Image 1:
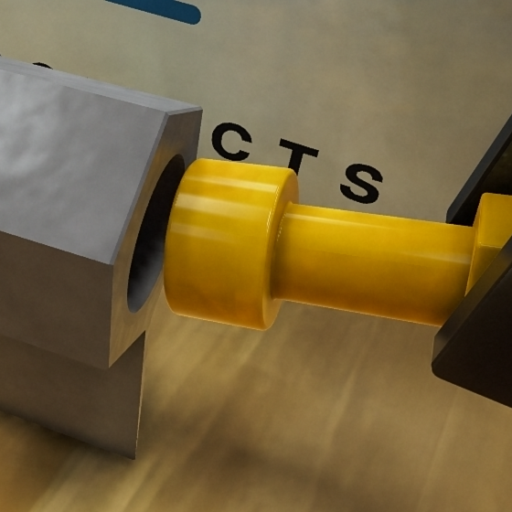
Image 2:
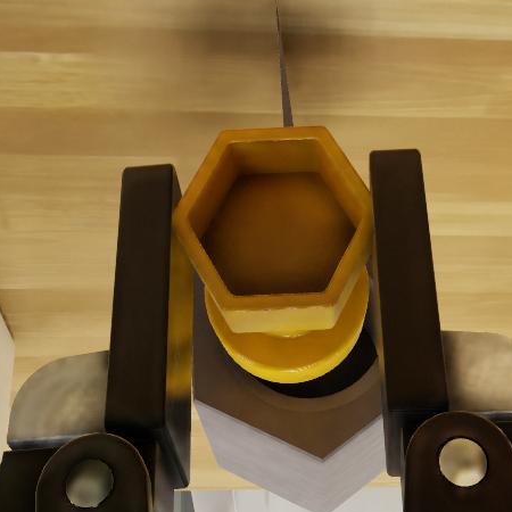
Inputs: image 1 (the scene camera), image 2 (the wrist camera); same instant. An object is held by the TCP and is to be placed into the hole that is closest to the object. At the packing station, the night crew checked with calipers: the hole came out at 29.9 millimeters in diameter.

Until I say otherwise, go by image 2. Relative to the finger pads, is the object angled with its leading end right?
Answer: no
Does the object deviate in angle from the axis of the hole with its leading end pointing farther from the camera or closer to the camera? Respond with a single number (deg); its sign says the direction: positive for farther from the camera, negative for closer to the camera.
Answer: 10
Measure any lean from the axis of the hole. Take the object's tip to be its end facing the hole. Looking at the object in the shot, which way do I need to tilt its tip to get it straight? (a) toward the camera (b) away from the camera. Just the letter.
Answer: a
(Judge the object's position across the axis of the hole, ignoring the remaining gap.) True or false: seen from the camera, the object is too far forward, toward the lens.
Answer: False
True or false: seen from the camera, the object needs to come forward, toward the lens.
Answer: True
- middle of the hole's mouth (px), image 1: [157, 234]
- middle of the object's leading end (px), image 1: [187, 236]
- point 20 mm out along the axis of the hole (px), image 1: [264, 266]
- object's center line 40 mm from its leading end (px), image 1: [418, 271]
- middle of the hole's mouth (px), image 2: [308, 319]
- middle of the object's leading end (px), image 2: [289, 304]
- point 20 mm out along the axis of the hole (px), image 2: [306, 280]
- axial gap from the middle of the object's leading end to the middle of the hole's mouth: 5 mm
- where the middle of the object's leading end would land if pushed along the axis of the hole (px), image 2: [290, 313]
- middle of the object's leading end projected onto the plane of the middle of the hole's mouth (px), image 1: [162, 229]
